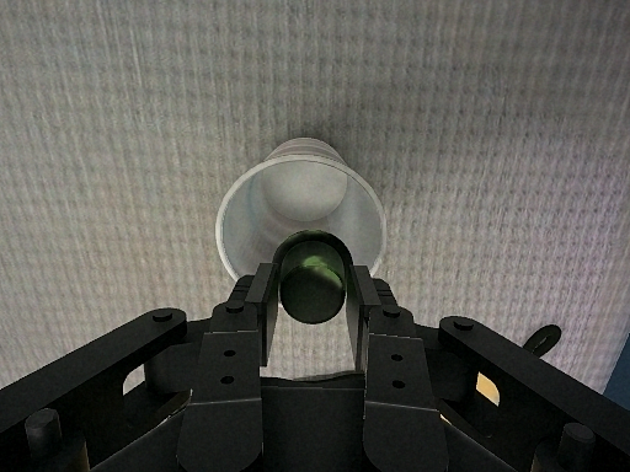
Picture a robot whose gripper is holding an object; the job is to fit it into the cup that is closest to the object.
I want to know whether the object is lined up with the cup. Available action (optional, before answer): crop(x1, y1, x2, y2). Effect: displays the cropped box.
crop(160, 130, 440, 410)
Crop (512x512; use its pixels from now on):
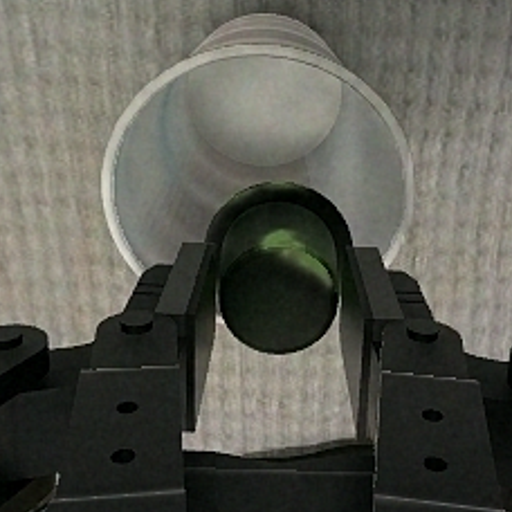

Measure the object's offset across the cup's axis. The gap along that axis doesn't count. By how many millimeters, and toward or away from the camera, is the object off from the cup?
9.5 mm away from the camera.

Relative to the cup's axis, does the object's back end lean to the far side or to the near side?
near side

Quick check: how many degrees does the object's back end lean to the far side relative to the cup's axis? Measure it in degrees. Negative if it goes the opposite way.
-9.6

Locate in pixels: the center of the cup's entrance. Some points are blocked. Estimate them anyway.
(258,199)

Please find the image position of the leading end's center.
(278,253)

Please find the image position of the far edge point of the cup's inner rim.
(257,322)

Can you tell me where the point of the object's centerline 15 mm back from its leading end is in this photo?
(278,277)

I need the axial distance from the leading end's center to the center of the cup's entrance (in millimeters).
8.4

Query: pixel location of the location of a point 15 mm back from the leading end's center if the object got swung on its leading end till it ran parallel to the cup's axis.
(279,287)

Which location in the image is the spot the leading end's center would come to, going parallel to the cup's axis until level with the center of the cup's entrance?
(278,235)
